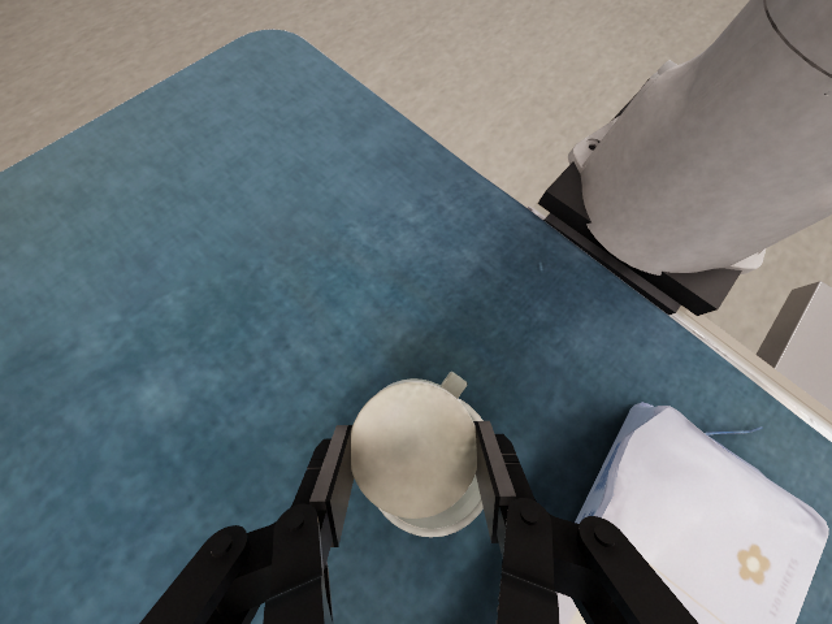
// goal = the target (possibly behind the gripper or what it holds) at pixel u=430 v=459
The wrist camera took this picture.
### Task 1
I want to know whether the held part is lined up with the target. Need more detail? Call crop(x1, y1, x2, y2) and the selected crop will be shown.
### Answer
crop(250, 260, 610, 620)
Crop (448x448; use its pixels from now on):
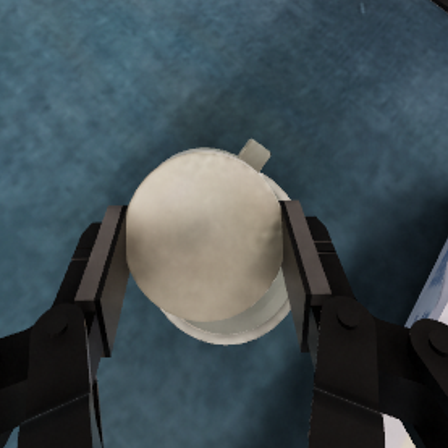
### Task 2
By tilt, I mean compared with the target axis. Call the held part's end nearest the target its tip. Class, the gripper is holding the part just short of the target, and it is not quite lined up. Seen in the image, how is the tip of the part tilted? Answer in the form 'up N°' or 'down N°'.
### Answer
up 12°
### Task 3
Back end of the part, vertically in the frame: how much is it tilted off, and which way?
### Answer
12°, down
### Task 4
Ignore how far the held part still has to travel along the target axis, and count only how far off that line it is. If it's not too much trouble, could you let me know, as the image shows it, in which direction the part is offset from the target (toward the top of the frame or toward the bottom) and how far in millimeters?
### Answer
Toward the top of the frame, 15.2 mm
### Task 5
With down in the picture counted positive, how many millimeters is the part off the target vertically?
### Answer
-15.2 mm
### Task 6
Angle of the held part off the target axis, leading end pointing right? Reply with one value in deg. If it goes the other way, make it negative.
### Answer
1
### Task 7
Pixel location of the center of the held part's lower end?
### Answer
(204, 218)
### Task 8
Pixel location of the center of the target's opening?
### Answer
(225, 248)
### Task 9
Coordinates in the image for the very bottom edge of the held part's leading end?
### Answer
(205, 291)
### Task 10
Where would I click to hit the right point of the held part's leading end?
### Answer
(274, 218)
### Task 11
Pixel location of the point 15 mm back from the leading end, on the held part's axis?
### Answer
(204, 231)
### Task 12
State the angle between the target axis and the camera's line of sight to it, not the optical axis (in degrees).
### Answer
10 degrees
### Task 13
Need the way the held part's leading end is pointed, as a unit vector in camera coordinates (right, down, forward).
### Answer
[0.01, 0.10, 0.99]
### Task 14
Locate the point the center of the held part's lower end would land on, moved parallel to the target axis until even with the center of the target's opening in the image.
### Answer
(204, 212)
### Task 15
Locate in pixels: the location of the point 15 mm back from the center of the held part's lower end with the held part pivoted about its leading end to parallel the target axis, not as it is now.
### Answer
(205, 222)
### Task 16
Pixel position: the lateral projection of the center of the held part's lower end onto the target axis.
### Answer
(230, 262)
